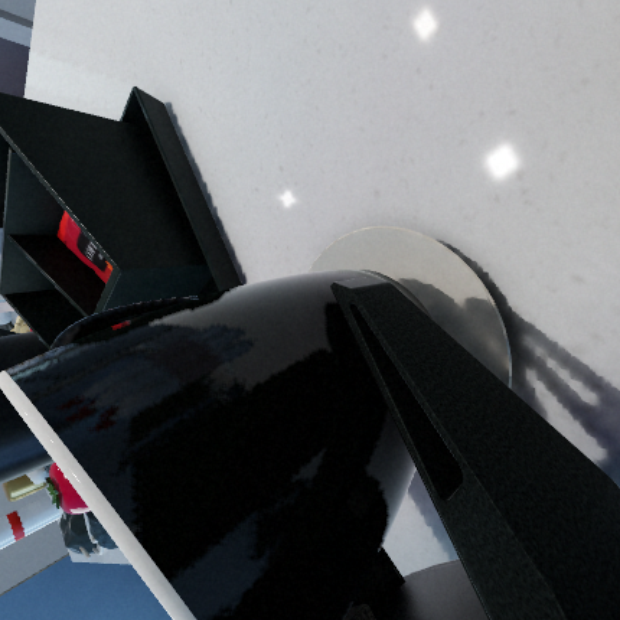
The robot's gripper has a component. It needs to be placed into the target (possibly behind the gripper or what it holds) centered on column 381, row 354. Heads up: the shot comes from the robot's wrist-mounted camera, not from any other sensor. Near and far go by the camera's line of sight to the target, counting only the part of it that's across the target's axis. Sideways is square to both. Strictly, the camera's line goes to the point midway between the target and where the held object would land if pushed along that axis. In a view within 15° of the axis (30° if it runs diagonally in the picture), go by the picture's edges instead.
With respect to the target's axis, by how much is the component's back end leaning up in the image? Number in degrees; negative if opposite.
-11

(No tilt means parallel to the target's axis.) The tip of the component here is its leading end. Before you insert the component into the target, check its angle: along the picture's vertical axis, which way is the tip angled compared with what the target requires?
Up

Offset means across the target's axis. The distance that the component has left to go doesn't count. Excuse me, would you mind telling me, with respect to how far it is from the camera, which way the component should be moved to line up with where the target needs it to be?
Farther from the camera

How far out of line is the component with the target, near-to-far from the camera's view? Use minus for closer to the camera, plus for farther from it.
-10.5 mm

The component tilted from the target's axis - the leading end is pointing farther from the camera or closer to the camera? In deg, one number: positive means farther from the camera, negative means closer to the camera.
-9
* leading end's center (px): [374, 341]
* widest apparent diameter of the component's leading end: 153 px
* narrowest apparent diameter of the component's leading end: 104 px
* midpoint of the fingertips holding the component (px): [306, 365]
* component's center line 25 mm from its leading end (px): [336, 374]
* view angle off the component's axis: 48 degrees
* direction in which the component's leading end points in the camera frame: [0.54, -0.40, 0.74]
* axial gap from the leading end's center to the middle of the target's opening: 13.0 mm
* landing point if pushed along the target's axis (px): [391, 333]
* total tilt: 14 degrees
